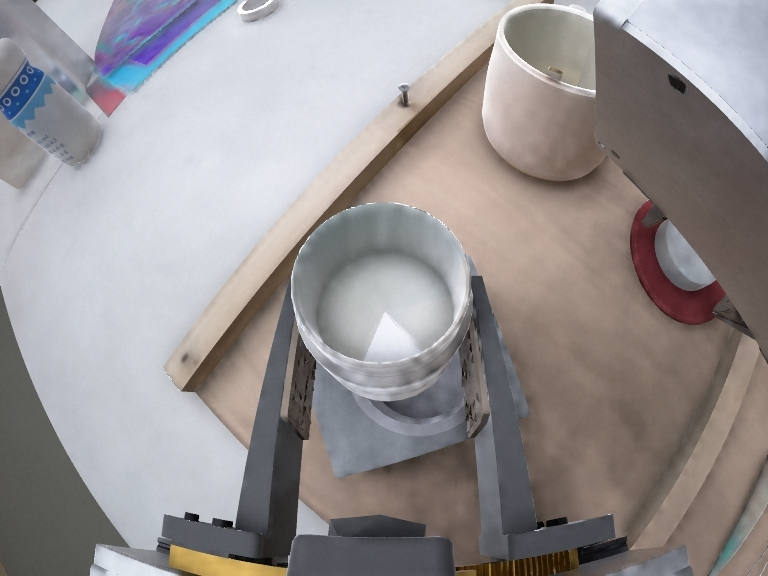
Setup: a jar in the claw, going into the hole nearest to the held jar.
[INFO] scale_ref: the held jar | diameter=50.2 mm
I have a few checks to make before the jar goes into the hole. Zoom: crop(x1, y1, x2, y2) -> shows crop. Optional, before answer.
crop(160, 160, 500, 500)
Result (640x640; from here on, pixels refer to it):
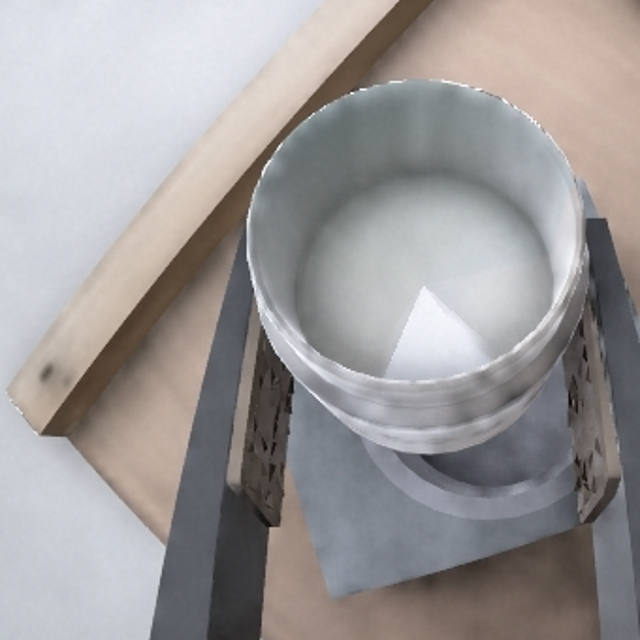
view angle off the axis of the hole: 5 degrees
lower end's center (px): (429, 327)

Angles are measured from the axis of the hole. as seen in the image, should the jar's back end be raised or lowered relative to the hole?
it should be lowered.

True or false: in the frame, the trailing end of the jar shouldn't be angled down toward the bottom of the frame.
False
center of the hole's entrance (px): (487, 378)
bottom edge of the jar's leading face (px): (428, 455)
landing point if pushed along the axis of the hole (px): (439, 340)
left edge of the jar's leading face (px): (303, 326)

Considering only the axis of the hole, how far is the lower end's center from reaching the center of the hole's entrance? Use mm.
Unclear from nearly end-on: probably 12 to 29 mm. A look from the side would help.
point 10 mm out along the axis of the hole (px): (485, 375)
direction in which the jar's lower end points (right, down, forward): [0.05, 0.40, 0.92]

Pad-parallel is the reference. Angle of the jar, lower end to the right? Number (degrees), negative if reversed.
0

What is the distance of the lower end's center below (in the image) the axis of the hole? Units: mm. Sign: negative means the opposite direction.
-8.9

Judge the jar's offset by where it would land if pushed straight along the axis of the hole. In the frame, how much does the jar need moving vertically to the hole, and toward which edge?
8.9 mm, toward the bottom edge
